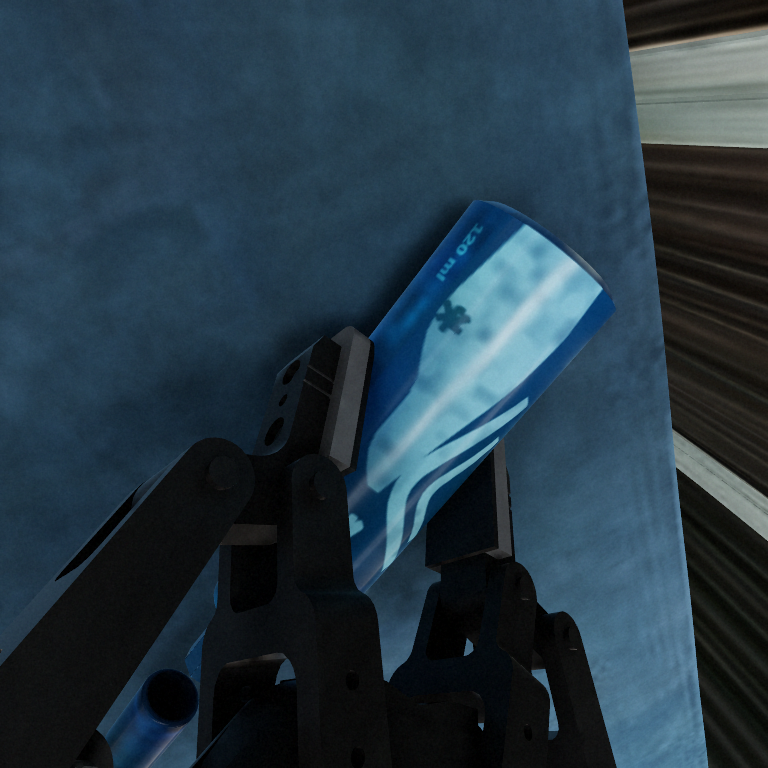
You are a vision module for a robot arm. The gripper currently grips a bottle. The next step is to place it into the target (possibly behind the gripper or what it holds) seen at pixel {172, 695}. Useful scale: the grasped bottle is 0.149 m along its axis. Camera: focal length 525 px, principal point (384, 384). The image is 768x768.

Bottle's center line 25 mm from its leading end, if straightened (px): (252, 605)
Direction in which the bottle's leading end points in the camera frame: [-0.61, 0.77, 0.20]
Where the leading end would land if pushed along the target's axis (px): (181, 695)
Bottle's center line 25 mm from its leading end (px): (253, 606)
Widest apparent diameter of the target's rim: 51 px
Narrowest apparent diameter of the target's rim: 45 px
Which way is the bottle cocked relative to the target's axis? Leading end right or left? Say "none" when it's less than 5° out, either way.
none
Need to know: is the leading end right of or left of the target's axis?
Right
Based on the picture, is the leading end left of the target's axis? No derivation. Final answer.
No
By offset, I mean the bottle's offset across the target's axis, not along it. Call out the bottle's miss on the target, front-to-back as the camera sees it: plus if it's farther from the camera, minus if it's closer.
+1.8 mm
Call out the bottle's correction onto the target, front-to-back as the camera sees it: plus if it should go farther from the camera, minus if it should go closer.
-1.8 mm
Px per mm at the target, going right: 3.4
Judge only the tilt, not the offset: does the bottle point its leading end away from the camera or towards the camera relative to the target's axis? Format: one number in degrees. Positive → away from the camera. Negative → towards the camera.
-0.3
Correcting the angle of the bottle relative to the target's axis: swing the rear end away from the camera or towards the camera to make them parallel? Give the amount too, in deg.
Towards, 0.3°
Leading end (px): (206, 664)
